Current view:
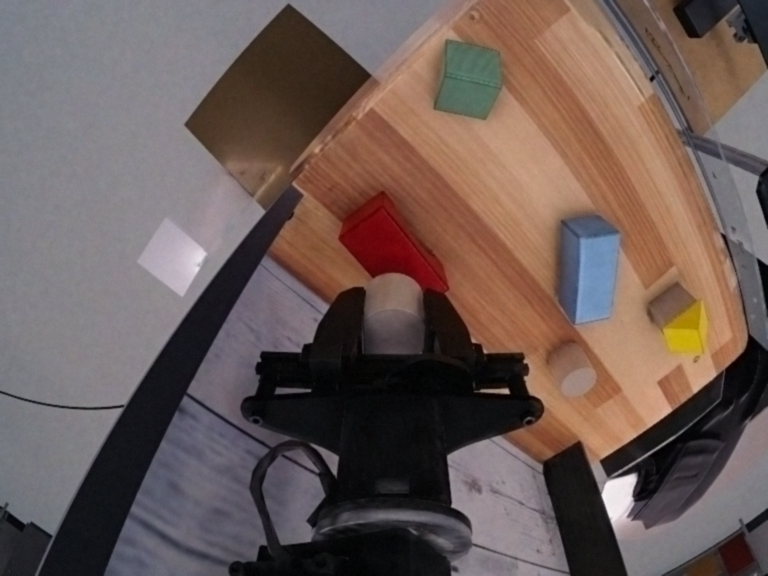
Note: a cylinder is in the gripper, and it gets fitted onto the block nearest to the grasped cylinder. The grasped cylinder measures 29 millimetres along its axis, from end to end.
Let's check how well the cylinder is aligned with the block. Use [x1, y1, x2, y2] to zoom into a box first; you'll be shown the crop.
[250, 140, 500, 390]
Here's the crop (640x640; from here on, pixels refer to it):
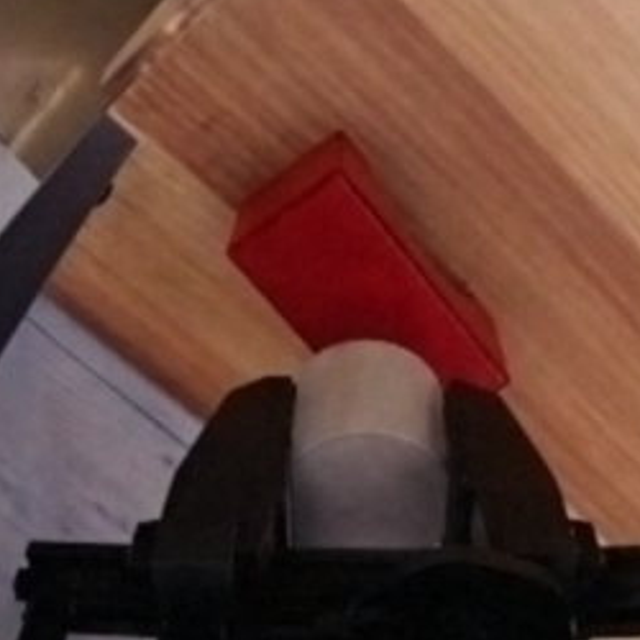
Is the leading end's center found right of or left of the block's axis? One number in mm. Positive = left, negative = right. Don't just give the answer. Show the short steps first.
Leading end at (365, 407), block at (372, 321)
Gap along the axis ≈ 27.8 mm
Pushed straight on, it lands at (364, 336)
Its miss has a component of 8.9 px left
Scale that way ≈ 4.89 px/mm
Offset = 8.9 / 4.89 = 1.8 mm
Answer: 1.8
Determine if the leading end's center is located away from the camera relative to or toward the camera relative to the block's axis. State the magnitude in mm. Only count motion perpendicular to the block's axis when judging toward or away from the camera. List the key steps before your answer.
Leading end at (365, 407), block at (372, 321)
Gap along the axis ≈ 27.8 mm
Pushed straight on, it lands at (364, 336)
Its miss has a component of 14.8 px away from the camera
Scale that way ≈ 4.35 px/mm
Offset = 14.8 / 4.35 = 3.4 mm
Answer: 3.4 mm away
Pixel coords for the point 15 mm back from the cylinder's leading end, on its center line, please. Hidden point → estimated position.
(365, 455)
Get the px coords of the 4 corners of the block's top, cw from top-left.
(221, 254), (339, 166), (513, 385), (401, 455)
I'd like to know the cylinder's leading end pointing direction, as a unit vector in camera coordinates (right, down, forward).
[0.02, -0.51, 0.86]
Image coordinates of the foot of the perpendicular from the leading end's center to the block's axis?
(375, 391)
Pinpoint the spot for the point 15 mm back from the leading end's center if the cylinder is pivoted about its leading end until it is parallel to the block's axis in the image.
(366, 454)
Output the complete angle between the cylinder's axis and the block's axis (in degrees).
1
